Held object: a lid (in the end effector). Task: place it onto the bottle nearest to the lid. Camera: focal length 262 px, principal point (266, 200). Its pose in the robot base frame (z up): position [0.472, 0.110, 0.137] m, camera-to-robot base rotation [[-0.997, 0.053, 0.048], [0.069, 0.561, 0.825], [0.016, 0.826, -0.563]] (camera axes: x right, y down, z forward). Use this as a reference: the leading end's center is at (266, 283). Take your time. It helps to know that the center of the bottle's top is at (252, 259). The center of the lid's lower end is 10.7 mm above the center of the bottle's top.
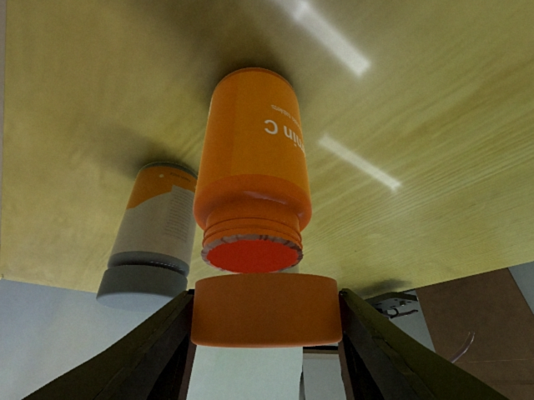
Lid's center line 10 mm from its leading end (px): (266, 313)
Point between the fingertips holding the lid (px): (266, 303)
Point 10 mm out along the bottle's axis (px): (252, 284)
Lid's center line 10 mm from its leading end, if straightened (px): (266, 312)
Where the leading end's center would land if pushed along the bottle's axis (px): (265, 256)
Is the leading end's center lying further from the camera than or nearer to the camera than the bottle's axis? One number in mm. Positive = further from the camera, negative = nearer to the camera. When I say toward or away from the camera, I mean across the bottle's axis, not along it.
-3
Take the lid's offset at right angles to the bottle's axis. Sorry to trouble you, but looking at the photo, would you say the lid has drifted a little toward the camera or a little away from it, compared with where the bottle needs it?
toward
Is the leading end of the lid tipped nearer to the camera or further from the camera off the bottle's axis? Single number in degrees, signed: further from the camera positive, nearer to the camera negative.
-10
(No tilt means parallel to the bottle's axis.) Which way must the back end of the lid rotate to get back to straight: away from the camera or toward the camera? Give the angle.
Toward the camera, 10°
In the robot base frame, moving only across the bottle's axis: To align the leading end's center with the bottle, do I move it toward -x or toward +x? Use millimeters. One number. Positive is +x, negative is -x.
5
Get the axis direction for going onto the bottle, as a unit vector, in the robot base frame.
[0.00, 0.00, -1.00]
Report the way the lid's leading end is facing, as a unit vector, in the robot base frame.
[-0.02, -0.17, -0.99]
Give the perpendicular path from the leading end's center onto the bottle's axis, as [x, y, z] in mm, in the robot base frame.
[5.4, 2.5, 0.0]
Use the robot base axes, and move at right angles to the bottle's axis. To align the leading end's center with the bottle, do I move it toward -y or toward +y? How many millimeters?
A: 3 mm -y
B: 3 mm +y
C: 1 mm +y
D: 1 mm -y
B
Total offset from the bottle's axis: 6 mm
